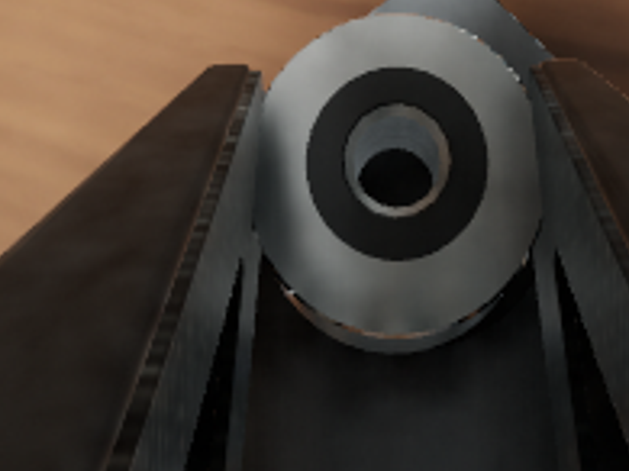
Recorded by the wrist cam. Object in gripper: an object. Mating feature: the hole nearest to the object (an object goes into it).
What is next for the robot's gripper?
Tilt the object's top 4 degrees left and 6 degrees to the far side, pivoting on its bottom. Move the object 2.9 mm right and 1.4 mm to the far side. Then slide it straight in.
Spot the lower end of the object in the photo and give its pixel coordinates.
x=395, y=191
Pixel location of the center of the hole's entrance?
x=421, y=191
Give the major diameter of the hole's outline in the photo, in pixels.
283 px
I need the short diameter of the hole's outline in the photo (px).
264 px
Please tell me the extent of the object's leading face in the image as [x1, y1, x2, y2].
[258, 58, 529, 353]
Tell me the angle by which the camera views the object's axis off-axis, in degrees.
13 degrees
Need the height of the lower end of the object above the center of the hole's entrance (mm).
6.5 mm
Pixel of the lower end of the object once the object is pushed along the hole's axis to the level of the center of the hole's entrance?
x=399, y=210
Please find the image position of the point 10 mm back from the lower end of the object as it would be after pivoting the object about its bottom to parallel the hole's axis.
x=387, y=158
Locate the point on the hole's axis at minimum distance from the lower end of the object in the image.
x=417, y=172
